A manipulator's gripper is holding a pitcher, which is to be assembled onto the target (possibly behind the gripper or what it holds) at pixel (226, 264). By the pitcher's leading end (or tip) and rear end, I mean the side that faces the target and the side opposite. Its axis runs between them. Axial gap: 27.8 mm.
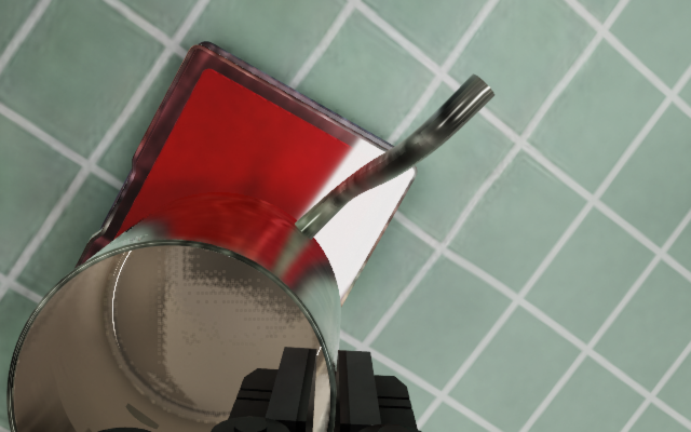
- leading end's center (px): x=221, y=309
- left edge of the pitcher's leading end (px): x=107, y=319
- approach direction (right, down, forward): [-0.19, -0.22, 0.96]
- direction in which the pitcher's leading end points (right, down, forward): [-0.04, -0.10, 0.99]
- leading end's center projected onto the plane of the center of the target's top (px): x=219, y=281
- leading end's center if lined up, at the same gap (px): x=230, y=290

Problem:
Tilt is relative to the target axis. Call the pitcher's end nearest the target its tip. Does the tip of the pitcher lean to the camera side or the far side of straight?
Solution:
It leans to the far side, by 8°.

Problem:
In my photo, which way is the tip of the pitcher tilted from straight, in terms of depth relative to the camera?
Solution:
Away from the camera

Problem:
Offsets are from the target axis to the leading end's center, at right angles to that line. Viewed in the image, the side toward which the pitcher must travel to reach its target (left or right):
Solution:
Right

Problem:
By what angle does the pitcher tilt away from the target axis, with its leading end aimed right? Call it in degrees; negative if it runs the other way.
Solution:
8

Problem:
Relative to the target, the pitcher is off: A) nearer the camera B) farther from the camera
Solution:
B

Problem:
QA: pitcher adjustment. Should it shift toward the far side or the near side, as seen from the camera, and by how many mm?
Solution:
Near side, 5.6 mm
